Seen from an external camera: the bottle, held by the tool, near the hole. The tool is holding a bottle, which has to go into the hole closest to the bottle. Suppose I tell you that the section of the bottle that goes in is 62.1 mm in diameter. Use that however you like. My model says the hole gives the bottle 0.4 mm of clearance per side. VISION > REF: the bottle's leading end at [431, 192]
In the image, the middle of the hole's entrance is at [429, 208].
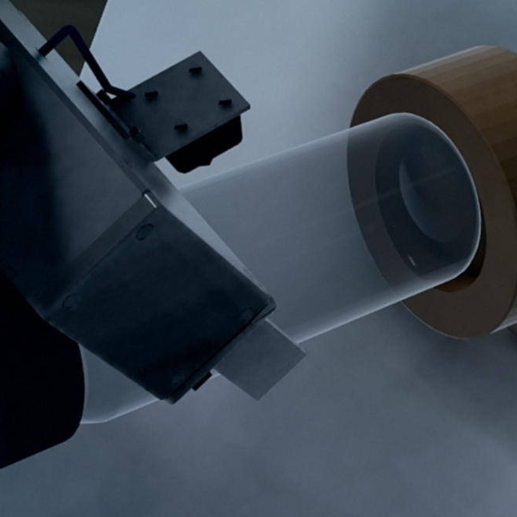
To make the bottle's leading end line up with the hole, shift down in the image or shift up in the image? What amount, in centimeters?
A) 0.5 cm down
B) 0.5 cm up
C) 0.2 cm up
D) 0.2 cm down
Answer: A
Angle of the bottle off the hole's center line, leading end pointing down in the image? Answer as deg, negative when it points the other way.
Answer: 0
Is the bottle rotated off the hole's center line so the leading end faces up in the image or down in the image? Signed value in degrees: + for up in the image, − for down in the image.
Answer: 0
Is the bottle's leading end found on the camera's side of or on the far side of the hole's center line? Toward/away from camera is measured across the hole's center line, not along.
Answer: camera's side
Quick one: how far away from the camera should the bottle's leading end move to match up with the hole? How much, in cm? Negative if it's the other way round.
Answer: 0.6
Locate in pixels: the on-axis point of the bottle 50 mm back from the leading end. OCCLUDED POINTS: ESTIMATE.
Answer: [318, 235]
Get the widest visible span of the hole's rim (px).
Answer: 177 px
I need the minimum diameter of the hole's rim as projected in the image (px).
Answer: 98 px
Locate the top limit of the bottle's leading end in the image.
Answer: [402, 116]
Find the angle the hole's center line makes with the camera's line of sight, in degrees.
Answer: 56°
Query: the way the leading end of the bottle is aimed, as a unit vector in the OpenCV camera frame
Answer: [0.76, -0.31, 0.58]
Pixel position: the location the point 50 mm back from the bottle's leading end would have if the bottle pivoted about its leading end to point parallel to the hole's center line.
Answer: [317, 235]
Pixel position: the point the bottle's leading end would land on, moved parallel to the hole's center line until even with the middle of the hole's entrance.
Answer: [433, 191]
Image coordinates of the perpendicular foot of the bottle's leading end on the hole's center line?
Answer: [426, 209]
